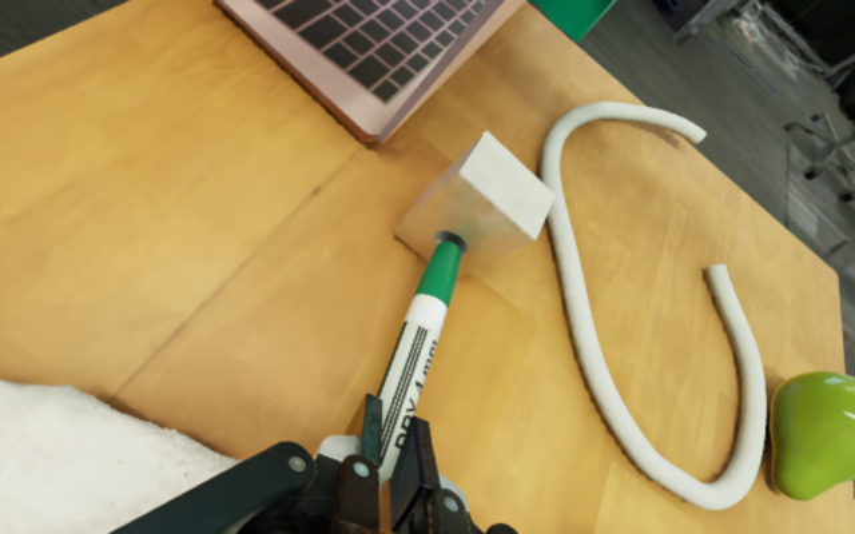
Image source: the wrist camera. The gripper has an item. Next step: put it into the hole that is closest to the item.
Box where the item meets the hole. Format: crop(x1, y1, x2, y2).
crop(340, 190, 520, 370)
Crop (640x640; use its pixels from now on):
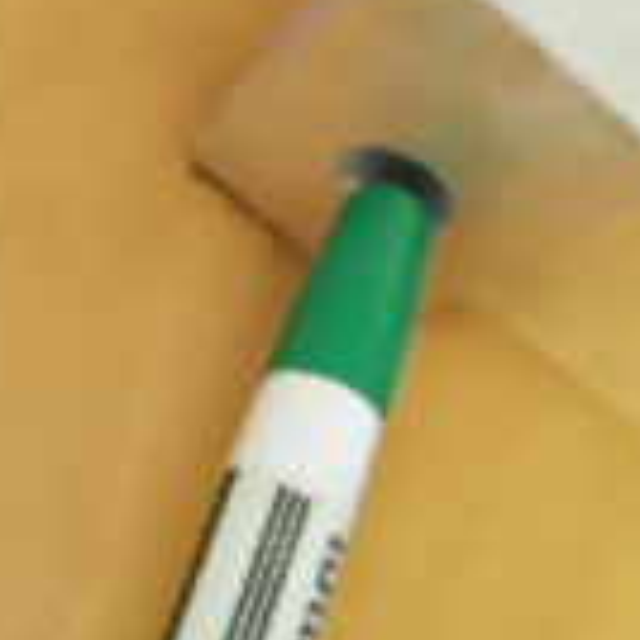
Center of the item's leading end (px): (390, 208)
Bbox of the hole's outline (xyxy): [337, 146, 453, 235]
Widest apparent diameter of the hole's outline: 127 px
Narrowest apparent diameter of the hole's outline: 72 px
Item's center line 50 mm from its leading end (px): (275, 510)
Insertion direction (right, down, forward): [0.45, -0.74, 0.50]
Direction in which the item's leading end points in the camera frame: [0.32, -0.80, 0.50]
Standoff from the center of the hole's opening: 2 mm
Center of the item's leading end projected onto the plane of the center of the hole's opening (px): (395, 199)
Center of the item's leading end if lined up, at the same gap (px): (389, 200)
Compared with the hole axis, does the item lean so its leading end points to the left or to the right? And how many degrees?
Left, 8°
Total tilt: 8°
